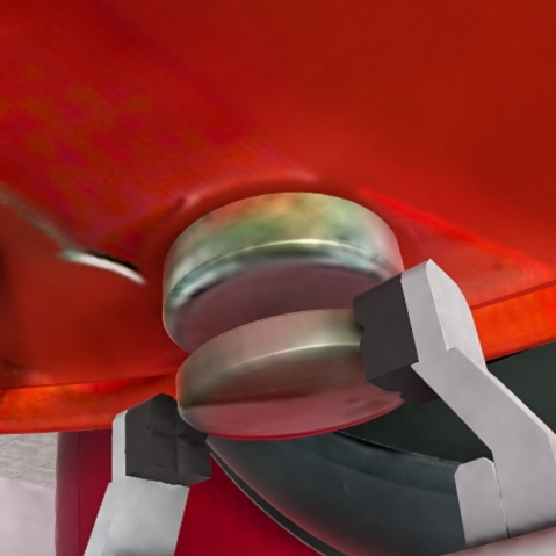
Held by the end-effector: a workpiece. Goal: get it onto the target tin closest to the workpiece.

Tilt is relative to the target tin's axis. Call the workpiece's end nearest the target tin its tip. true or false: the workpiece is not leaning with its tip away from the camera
true
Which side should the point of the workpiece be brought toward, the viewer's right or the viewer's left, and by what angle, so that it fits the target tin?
The viewer's right, 3°
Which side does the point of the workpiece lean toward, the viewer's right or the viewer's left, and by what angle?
The viewer's left, 3°
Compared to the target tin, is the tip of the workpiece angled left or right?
Left.
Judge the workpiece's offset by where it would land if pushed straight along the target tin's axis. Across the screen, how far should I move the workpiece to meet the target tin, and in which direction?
1 mm to the left
